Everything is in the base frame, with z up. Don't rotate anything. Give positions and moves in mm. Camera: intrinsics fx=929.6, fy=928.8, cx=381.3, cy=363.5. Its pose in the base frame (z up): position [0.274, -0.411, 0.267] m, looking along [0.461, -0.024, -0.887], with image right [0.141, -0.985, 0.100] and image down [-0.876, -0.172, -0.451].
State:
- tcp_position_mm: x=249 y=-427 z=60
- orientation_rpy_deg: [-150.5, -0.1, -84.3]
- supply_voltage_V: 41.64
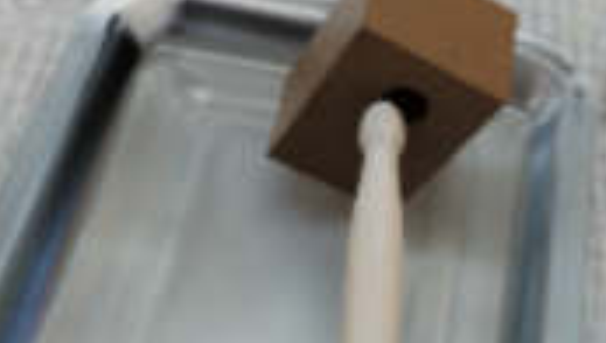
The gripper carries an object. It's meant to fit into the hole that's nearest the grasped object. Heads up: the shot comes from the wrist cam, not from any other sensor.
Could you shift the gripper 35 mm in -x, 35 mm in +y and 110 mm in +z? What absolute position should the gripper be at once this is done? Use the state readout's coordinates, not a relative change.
x=214 y=-392 z=170
